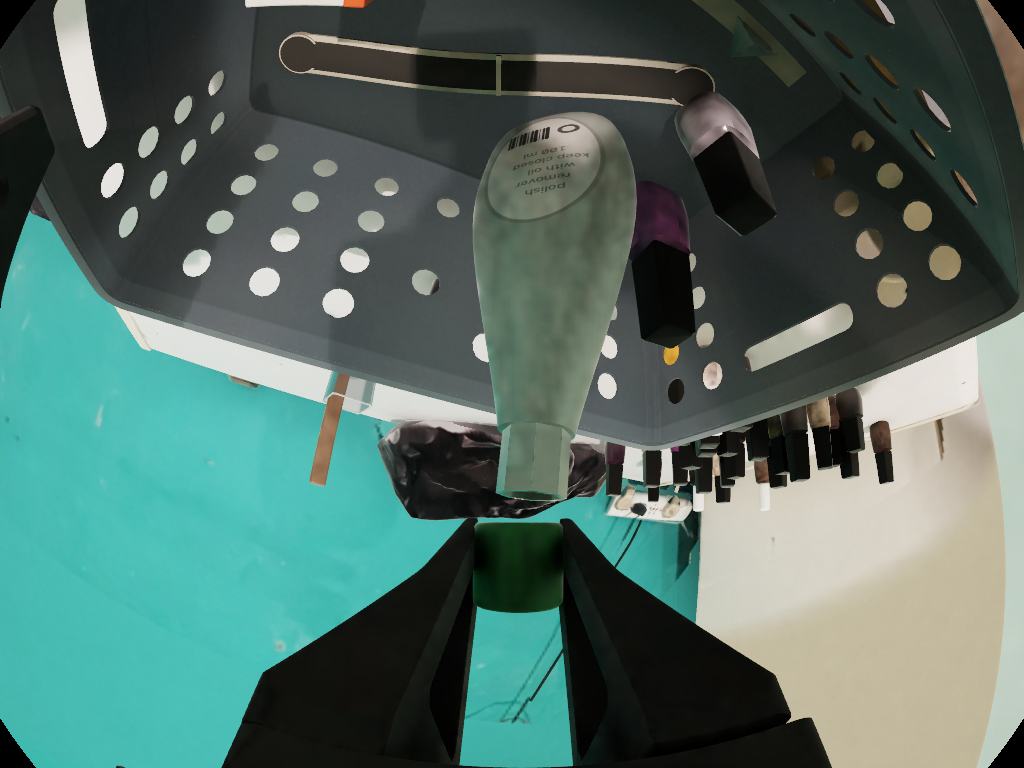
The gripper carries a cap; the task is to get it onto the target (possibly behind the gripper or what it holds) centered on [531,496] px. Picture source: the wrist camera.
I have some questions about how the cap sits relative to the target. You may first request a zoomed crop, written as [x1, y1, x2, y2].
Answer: [440, 470, 600, 630]
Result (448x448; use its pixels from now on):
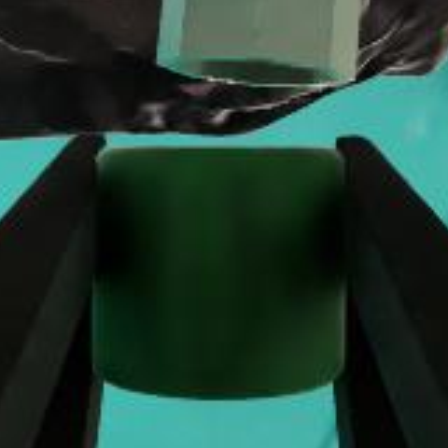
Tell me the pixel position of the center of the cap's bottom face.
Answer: (220, 146)
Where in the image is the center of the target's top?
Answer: (255, 73)
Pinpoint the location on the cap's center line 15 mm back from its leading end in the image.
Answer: (218, 307)
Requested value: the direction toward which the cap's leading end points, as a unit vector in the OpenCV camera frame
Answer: [0.01, -0.95, 0.33]
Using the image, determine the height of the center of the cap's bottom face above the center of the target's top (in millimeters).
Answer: 7 mm
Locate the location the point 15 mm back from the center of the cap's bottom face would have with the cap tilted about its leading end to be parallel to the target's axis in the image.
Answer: (203, 307)
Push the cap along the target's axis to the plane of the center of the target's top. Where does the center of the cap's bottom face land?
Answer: (227, 74)
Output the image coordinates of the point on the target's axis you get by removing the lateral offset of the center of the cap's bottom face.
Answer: (248, 147)
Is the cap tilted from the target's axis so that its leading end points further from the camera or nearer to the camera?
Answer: Nearer
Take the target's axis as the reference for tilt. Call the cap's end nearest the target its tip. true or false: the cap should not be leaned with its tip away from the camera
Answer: false
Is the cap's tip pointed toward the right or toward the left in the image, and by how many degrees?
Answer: Toward the left, 5°
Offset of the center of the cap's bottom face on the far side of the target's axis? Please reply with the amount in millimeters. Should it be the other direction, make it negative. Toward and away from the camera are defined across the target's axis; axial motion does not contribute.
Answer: +3
